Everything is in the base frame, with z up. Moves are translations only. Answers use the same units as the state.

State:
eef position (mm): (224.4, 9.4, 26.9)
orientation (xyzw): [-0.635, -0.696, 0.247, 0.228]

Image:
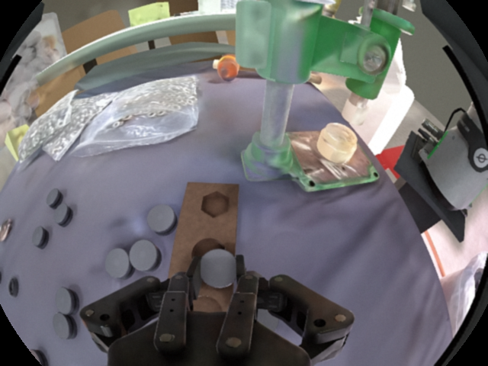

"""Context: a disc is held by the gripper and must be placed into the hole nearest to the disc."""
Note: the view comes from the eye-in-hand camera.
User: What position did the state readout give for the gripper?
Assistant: (224.4, 9.4, 26.9)
